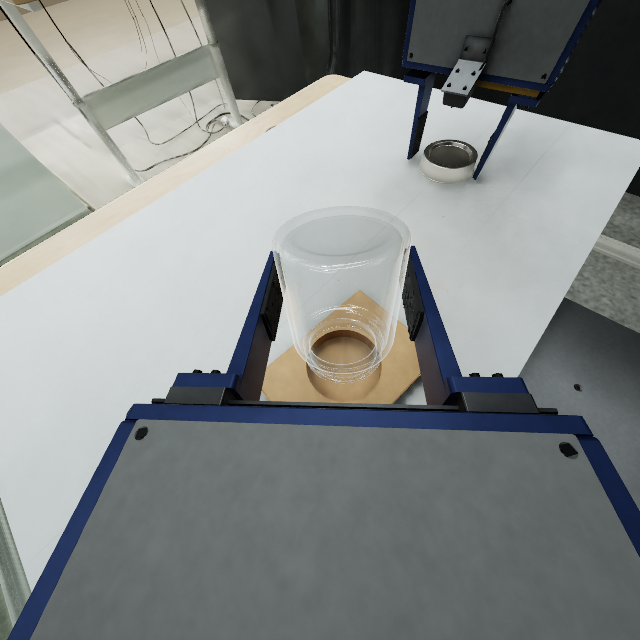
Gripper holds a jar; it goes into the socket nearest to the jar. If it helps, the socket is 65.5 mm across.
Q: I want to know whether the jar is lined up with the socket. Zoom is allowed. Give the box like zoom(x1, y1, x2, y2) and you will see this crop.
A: zoom(180, 210, 440, 470)
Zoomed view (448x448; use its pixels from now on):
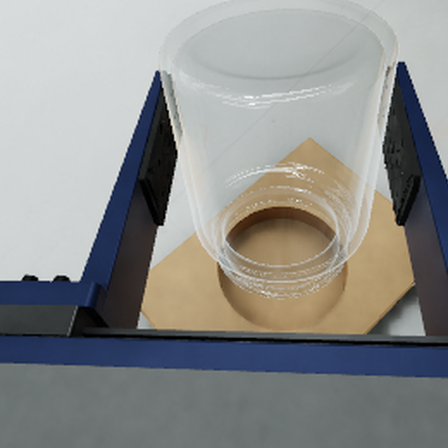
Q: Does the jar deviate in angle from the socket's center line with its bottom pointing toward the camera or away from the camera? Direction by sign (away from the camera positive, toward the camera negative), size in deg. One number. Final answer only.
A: -18
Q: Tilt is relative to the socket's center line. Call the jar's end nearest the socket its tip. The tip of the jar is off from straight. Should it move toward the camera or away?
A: away
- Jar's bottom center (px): (280, 244)
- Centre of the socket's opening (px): (281, 264)
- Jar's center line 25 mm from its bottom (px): (279, 206)
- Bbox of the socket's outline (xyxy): [217, 206, 347, 330]
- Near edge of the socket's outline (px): (282, 330)
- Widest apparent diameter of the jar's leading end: 130 px
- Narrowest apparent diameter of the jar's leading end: 101 px
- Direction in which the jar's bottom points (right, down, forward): [0.07, 0.73, 0.68]
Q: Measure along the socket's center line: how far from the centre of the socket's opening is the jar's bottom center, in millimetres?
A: Hard to tell at this size: roughly 13 to 37 mm. A closer look would settle it.
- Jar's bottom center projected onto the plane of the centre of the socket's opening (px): (280, 258)
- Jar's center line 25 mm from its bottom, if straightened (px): (280, 222)
